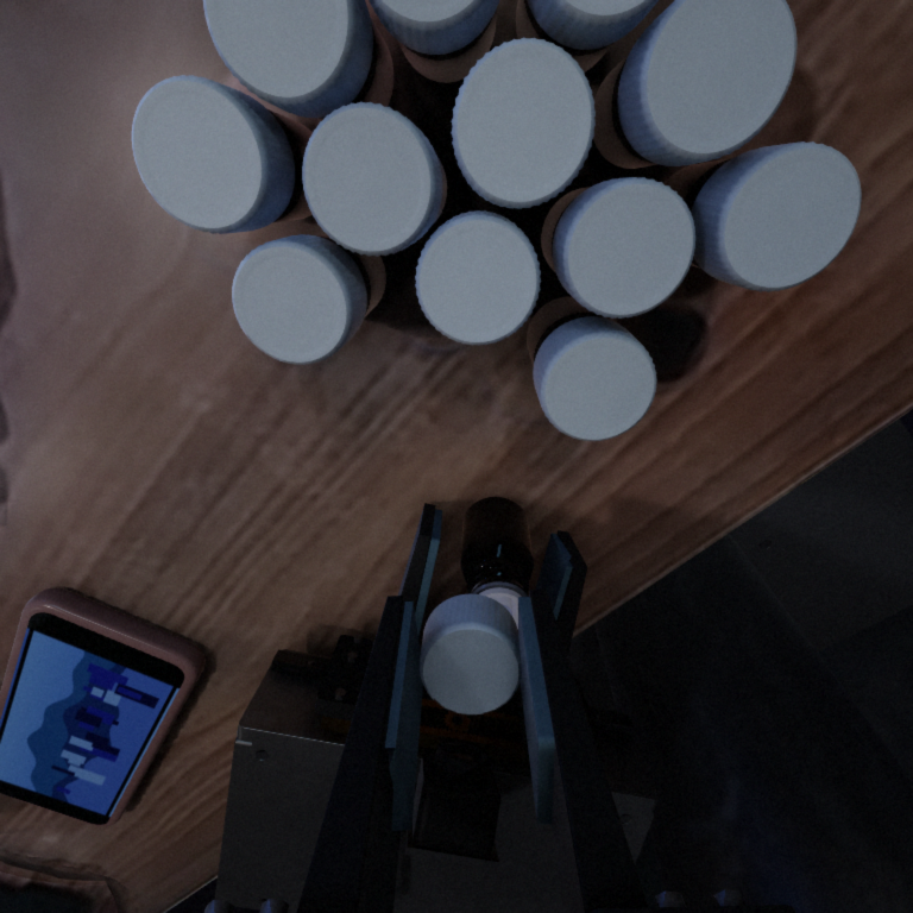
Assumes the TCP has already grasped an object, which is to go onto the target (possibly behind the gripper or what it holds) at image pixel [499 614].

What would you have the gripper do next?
Tilt the object's tail end 15° away from the camera, pivoting on its leading end. Move the object 8.4 mm right. Then push it straight on.
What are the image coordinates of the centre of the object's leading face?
[471, 637]
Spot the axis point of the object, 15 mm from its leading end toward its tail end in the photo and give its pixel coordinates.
[470, 670]
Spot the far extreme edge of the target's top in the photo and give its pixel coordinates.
[499, 634]
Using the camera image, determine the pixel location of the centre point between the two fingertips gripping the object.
[469, 638]
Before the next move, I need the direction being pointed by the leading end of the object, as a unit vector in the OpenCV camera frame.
[0.03, -0.21, 0.98]
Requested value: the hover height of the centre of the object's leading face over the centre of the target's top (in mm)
9.1 mm
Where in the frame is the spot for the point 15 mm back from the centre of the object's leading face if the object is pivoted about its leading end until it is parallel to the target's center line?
[470, 682]
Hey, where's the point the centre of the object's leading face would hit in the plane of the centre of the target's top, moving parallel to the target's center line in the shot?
[471, 613]
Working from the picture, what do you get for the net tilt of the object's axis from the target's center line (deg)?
15°
